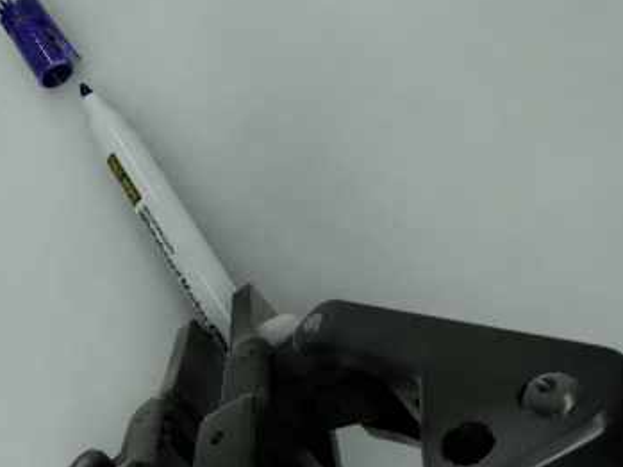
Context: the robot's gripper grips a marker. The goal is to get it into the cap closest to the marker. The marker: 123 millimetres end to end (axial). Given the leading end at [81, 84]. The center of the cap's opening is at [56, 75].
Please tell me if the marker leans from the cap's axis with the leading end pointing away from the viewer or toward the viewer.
away

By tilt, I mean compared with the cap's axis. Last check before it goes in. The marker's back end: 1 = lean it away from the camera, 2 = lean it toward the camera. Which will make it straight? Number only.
1

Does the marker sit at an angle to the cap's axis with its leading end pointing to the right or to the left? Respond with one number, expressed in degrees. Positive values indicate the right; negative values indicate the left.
1

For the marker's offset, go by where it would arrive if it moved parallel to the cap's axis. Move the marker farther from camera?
Yes

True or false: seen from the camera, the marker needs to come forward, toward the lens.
False

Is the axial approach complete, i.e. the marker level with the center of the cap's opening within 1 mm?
no

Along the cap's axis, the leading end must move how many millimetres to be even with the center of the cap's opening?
12.5 mm

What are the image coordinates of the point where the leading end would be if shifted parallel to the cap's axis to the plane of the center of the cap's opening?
[64, 59]
